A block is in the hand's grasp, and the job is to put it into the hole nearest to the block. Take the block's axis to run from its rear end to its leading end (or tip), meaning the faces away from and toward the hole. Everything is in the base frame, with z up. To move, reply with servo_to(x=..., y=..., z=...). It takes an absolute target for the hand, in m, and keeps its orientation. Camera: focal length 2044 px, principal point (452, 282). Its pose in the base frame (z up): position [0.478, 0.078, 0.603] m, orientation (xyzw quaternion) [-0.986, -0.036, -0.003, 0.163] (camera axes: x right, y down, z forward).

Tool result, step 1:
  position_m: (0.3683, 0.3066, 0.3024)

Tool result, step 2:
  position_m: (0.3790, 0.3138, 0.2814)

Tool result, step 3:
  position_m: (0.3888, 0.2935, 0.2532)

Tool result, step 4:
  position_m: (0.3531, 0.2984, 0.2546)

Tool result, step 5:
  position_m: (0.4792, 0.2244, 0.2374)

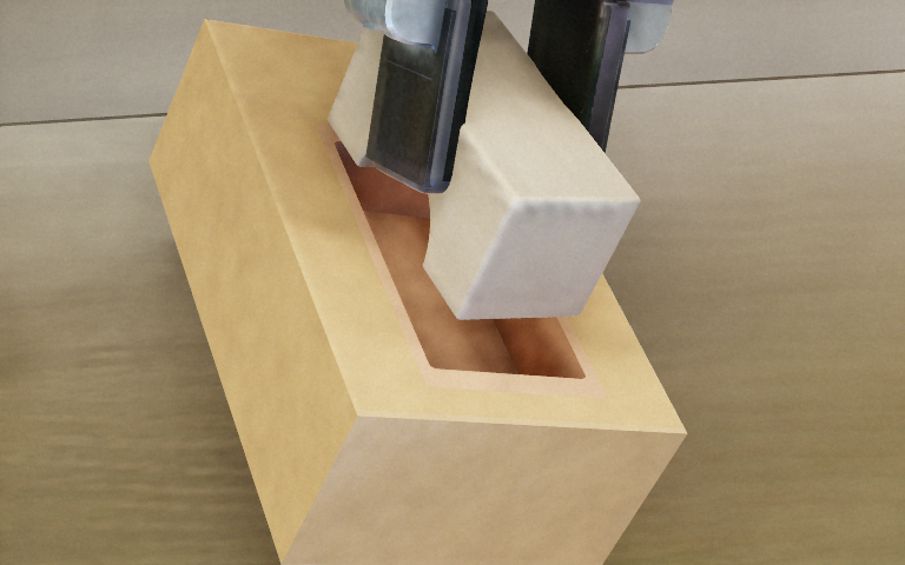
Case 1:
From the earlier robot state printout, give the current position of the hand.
(0.4792, 0.2244, 0.2374)
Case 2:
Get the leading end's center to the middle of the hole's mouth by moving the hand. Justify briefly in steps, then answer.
Now at (0.4792, 0.2244, 0.2374)
Move by (0.0018, -0.0066, -0.0042)
x: 0.4792 + 0.0018 = 0.4810
y: 0.2244 - 0.0066 = 0.2178
z: 0.2374 - 0.0042 = 0.2332
So: servo_to(x=0.4810, y=0.2178, z=0.2332)
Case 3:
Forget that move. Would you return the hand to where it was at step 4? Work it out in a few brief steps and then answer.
Now at (0.4792, 0.2244, 0.2374)
Move by (-0.1261, 0.0740, 0.0172)
x: 0.4792 - 0.1261 = 0.3531
y: 0.2244 + 0.0740 = 0.2984
z: 0.2374 + 0.0172 = 0.2546
So: servo_to(x=0.3531, y=0.2984, z=0.2546)
